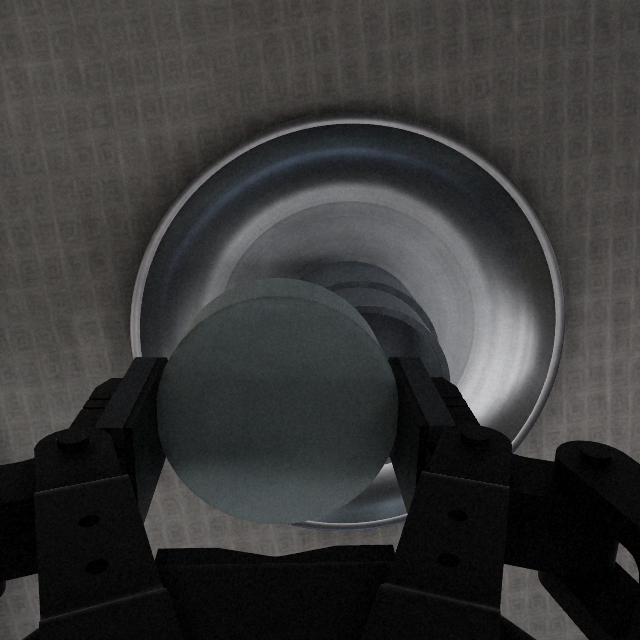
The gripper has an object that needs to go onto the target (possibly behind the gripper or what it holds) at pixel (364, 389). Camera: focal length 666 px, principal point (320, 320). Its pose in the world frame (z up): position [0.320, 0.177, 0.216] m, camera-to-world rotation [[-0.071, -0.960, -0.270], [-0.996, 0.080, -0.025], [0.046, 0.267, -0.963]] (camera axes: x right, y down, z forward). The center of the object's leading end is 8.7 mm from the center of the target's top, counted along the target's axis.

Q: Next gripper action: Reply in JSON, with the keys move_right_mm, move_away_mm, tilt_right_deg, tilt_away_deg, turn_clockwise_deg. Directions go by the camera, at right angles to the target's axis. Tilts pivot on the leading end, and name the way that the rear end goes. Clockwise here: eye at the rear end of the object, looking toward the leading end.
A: {"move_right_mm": 20.9, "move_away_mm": 8.5, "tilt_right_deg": -1, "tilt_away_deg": 2, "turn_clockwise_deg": 0}
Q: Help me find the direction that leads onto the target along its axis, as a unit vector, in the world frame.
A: [0.00, 0.00, -1.00]
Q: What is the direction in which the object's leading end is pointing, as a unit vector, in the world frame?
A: [-0.03, 0.01, -1.00]
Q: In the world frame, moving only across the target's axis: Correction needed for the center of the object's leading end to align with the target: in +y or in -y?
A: -y
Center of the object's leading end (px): (279, 382)
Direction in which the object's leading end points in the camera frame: [-0.05, -0.24, 0.97]
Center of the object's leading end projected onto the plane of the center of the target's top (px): (279, 370)
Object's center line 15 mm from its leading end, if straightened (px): (278, 406)
